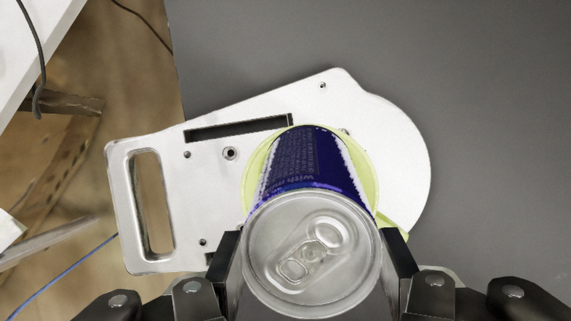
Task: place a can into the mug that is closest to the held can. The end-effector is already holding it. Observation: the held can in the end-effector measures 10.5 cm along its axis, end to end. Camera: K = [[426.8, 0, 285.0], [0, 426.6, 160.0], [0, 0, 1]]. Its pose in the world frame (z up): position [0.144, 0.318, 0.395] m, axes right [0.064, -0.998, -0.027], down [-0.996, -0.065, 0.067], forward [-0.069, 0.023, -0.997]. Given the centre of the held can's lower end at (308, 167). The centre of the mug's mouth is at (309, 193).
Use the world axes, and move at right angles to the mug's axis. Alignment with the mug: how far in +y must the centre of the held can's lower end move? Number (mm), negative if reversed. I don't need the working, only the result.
-2
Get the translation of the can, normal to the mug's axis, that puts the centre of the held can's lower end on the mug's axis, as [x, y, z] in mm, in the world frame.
[-16.8, -2.2, 0.0]
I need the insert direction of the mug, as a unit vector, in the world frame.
[0.00, 0.00, -1.00]
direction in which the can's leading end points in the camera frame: [0.04, -0.29, 0.96]
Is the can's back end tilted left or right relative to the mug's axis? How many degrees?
1° left
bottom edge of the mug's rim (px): (309, 257)
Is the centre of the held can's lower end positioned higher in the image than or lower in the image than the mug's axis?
higher
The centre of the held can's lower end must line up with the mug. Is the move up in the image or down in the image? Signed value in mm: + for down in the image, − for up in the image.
17
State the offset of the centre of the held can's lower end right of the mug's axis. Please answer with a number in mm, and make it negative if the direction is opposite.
-1
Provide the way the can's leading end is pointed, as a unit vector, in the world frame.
[0.23, 0.00, -0.97]
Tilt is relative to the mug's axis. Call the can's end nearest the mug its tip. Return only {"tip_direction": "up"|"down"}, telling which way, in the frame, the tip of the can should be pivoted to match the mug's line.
{"tip_direction": "down"}
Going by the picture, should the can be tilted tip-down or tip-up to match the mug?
tip-down
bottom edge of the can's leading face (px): (307, 208)
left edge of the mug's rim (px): (244, 193)
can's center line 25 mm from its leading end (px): (308, 182)
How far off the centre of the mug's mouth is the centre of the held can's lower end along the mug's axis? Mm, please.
Unclear when looking along the axis: about 2 to 29 mm. A look from the side would settle it.
